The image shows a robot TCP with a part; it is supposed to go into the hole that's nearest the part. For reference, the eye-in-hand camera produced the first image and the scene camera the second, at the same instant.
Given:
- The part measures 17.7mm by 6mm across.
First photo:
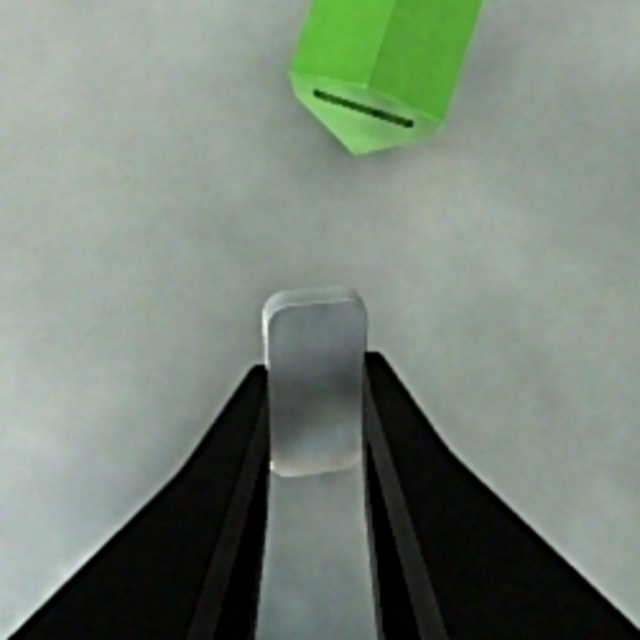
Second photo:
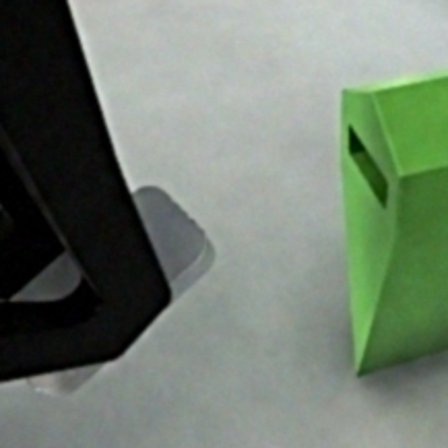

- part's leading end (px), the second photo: (188, 215)
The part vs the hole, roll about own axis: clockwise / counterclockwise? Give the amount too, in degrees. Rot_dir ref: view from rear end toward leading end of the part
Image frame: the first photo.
16° clockwise
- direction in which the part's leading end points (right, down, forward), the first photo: [0.01, -0.95, -0.32]
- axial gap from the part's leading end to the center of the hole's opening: 33.0 mm
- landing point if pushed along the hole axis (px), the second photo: (371, 173)
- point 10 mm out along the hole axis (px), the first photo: (344, 163)
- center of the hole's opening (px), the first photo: (362, 109)
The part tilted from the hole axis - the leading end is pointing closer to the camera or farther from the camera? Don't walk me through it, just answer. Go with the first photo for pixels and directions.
closer
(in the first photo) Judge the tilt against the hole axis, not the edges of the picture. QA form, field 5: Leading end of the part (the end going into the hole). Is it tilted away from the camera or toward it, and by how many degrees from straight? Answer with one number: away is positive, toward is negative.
-23°
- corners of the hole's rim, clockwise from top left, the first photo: (312, 88), (415, 121), (410, 128), (314, 97)
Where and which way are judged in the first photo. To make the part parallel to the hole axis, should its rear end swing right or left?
left
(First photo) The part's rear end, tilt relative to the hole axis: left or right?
right
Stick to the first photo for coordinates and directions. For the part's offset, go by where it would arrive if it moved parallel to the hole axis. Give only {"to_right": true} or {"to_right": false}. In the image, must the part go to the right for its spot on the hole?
{"to_right": false}
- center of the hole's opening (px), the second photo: (367, 166)
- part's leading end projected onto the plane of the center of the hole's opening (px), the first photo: (375, 113)
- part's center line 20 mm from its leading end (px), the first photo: (315, 392)
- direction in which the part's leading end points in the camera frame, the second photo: [0.72, -0.68, 0.11]
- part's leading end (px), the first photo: (315, 294)
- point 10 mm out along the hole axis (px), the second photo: (314, 178)
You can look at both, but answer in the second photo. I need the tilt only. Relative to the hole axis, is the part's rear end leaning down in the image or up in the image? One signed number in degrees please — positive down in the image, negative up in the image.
28
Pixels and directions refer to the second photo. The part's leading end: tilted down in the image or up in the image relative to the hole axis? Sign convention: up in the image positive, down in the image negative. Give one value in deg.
28
